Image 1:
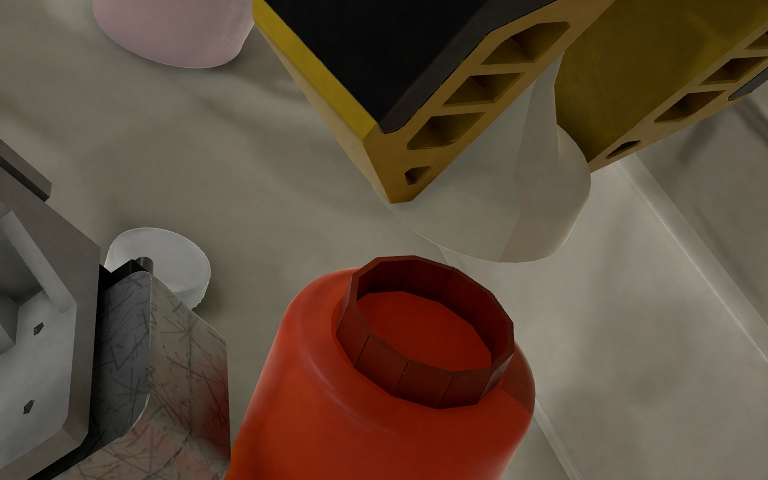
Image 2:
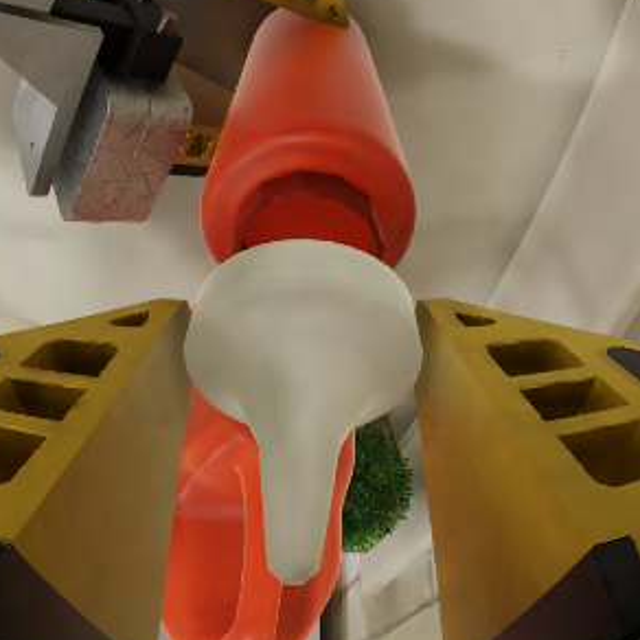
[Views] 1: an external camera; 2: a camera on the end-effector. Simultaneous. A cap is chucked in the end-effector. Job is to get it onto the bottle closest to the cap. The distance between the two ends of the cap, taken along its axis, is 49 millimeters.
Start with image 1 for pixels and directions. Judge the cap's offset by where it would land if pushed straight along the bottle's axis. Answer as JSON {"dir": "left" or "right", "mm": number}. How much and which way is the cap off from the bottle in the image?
{"dir": "left", "mm": 4.0}

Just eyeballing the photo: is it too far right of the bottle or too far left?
It's too far left.

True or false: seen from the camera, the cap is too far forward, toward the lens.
False

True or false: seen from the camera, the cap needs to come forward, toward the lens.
True
